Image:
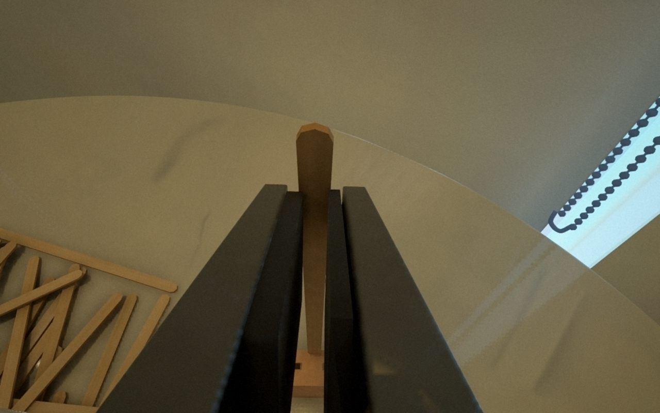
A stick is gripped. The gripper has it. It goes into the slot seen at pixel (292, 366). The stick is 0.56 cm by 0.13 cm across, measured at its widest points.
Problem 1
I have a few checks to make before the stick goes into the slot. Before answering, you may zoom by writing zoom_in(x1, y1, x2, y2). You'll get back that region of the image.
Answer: zoom_in(260, 300, 370, 410)
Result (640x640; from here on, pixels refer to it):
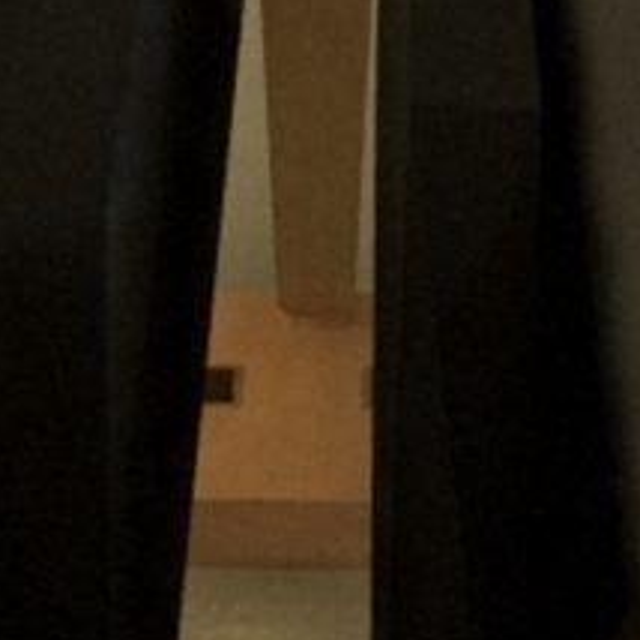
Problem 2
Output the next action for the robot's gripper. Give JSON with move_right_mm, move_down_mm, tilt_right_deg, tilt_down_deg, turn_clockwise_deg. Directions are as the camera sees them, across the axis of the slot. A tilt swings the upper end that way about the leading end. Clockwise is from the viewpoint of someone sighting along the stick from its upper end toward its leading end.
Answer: {"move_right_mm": -9.4, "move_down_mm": 4.8, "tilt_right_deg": -1, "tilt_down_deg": -1, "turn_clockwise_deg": -2}
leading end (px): [316, 310]
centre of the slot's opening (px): [188, 385]
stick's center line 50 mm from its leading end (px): [316, 98]
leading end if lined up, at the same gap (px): [186, 377]
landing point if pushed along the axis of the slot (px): [316, 318]
